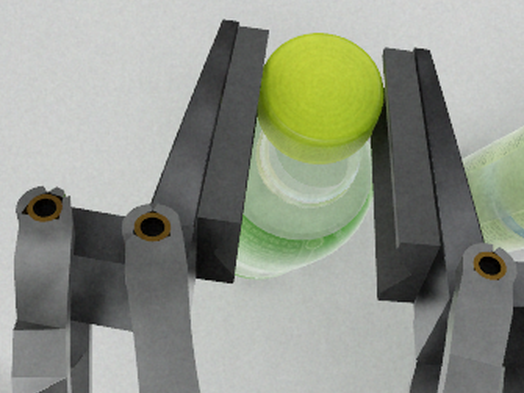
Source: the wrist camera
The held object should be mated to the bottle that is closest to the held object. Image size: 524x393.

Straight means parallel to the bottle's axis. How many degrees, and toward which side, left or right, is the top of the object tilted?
6 degrees, left

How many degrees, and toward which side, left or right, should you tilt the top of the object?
6 degrees, right

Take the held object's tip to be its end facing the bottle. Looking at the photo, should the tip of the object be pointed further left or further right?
It should be pointed further left.

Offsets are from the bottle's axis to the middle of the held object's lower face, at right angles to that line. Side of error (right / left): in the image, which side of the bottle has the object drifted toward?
Left

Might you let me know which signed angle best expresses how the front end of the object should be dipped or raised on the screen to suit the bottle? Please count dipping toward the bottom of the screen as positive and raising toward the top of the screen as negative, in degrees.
-6°

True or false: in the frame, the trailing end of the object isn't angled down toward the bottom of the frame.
True

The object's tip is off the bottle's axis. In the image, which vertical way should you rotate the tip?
Up

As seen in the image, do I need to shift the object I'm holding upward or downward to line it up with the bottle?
downward
